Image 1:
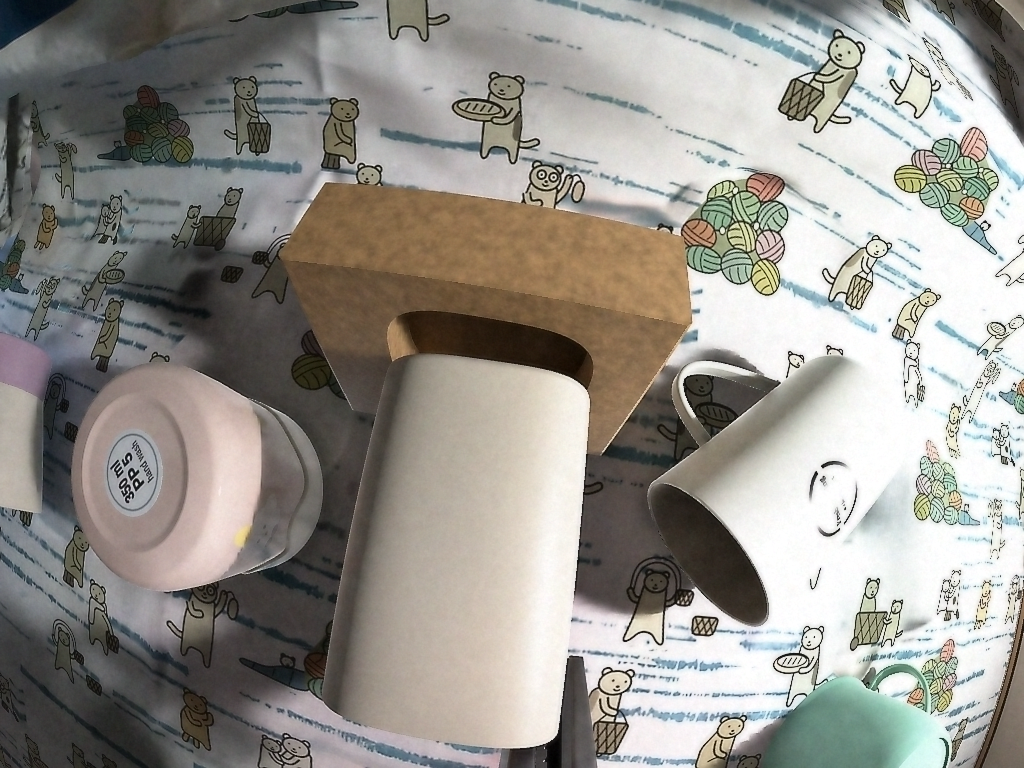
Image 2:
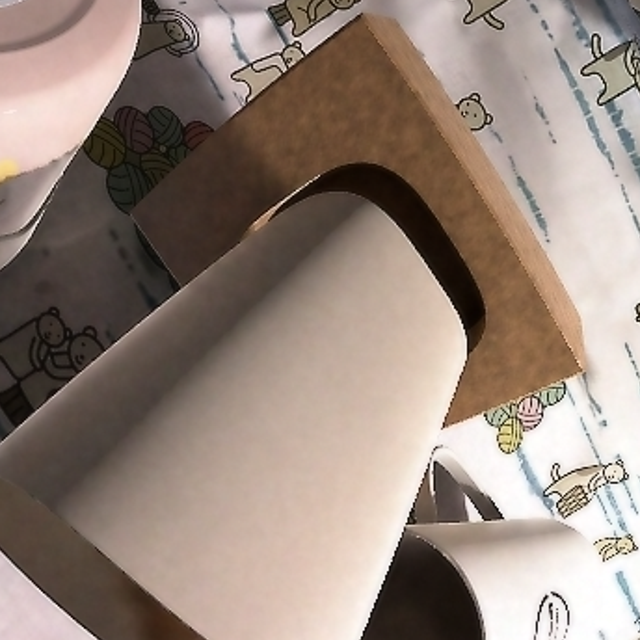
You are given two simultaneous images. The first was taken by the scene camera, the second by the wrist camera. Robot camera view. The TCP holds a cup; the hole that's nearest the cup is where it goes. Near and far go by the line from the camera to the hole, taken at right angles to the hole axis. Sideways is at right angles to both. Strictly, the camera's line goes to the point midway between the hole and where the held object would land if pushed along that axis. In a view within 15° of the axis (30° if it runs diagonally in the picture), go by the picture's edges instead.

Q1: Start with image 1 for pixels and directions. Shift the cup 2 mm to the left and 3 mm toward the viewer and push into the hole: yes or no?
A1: No. Tilt the cup's tail end 2.6° to the left and 7.1° toward the viewer, pivoting on its leading end. Then make that move, and guide it straight in.
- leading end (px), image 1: [488, 396]
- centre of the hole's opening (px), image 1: [487, 377]
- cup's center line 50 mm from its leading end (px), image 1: [465, 542]
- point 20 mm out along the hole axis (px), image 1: [475, 430]
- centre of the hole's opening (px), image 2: [352, 294]
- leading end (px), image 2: [340, 311]
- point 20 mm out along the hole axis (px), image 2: [329, 325]
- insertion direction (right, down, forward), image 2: [0.26, -0.44, 0.86]
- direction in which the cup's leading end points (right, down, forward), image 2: [0.34, -0.52, 0.79]
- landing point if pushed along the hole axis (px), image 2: [346, 303]
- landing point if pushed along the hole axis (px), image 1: [491, 383]
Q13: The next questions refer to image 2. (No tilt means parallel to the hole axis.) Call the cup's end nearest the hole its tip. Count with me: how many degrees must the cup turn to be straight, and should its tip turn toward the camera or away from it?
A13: 7.5 degrees, away from the camera.
